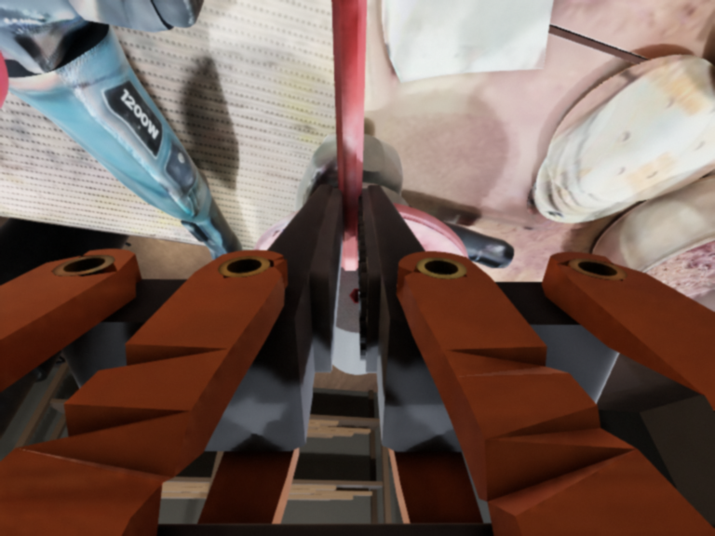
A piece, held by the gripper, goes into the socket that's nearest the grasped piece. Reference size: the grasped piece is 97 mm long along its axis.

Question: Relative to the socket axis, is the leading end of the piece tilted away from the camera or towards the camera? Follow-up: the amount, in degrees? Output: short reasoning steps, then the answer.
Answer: If it were straight, the piece would be seen about 39° from end-on
It's seen about 44° from end-on
Its back end leans 44 - 39 = 5° away from the camera, so its leading end points towards the camera
=> Towards, 5 degrees
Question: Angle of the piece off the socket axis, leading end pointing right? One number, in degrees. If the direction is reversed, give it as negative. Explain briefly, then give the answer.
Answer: Leading end at [350, 264]
50 mm back along its center line: [349, 140]
If it were straight, that would be at [350, 149]
The difference has a component of 1.4 px left
At about 3.62 px/mm, that's 1.4 / 3.62 = 0.4 mm
Its back end leans asin(0.4 / 50) = 0° that way
=> 0
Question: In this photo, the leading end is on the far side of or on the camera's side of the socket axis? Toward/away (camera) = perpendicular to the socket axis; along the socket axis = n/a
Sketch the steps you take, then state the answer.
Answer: Leading end at [350, 264], socket at [359, 295]
Gap along the axis ≈ 33.4 mm
Pushed straight in, it lands at [350, 308]
Its miss has a component of 13.1 px towards the camera
Scale that way ≈ 1.78 px/mm
Offset = 13.1 / 1.78 = 7.4 mm
=> Camera's side
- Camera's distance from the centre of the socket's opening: 15.9 cm
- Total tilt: 6 degrees
